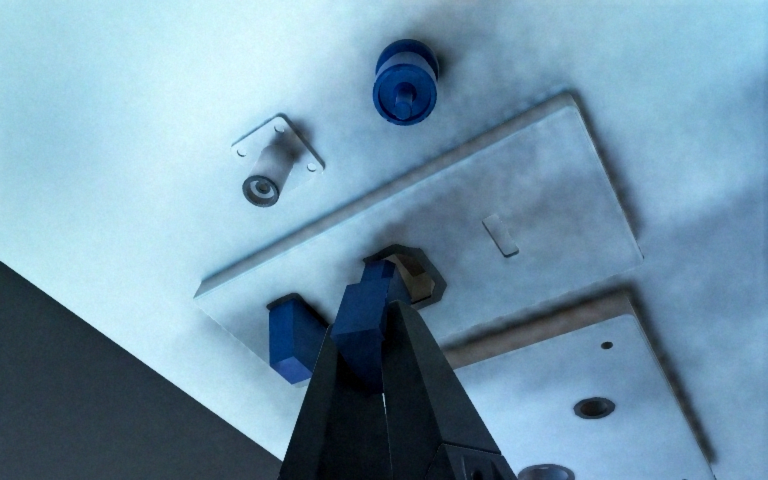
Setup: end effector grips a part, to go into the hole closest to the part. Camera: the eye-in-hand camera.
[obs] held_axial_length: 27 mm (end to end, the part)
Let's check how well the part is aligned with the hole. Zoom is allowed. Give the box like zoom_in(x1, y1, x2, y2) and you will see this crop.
zoom_in(270, 180, 460, 370)
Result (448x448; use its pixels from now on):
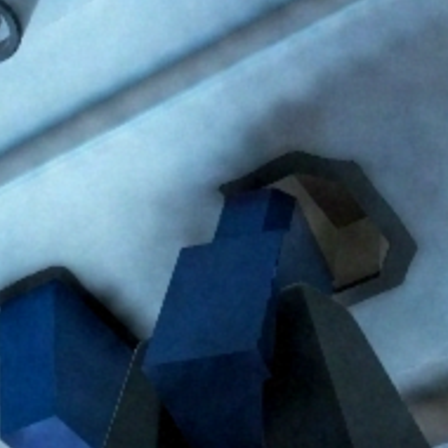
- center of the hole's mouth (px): (329, 230)
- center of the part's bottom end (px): (284, 245)
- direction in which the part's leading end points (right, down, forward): [0.16, -0.60, 0.79]
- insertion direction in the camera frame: [0.08, -0.62, 0.78]
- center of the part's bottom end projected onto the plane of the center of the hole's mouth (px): (286, 224)
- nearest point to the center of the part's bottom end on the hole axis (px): (328, 251)
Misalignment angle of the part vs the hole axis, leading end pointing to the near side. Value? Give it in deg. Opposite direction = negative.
-0.9
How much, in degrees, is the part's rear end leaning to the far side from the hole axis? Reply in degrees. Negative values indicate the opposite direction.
-0.9
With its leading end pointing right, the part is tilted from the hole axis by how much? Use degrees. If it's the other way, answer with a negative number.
5.0
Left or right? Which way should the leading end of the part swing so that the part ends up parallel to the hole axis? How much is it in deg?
left, 5.0°
